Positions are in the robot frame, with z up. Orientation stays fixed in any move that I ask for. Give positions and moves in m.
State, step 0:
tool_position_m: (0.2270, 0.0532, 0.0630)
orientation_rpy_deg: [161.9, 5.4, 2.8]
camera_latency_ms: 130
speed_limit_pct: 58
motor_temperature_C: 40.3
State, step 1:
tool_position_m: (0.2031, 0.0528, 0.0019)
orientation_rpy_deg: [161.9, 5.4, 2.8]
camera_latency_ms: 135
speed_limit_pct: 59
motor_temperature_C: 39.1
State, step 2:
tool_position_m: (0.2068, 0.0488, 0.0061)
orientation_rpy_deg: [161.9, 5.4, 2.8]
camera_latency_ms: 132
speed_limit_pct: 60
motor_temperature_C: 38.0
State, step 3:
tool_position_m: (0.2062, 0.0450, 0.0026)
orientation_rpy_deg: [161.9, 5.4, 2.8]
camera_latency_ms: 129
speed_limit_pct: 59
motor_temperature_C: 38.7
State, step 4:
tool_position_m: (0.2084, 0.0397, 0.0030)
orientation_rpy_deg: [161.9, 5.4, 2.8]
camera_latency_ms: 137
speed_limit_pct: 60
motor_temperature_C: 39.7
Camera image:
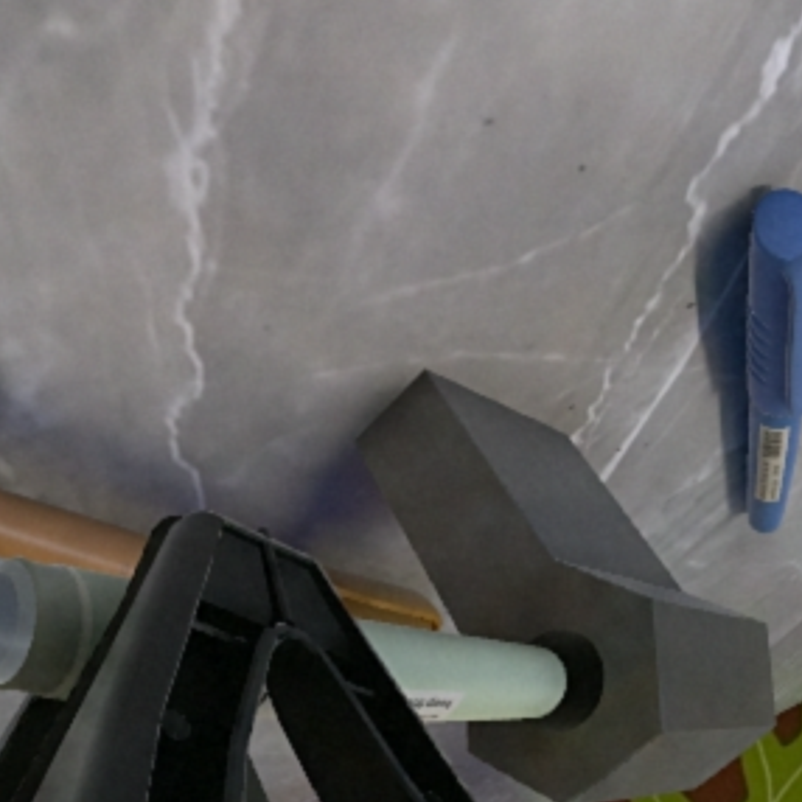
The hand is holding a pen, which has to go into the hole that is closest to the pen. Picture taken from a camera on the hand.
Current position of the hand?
(0.2084, 0.0397, 0.0030)
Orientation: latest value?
[161.9, 5.4, 2.8]
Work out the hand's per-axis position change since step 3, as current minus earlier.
(0.0022, -0.0053, 0.0004)
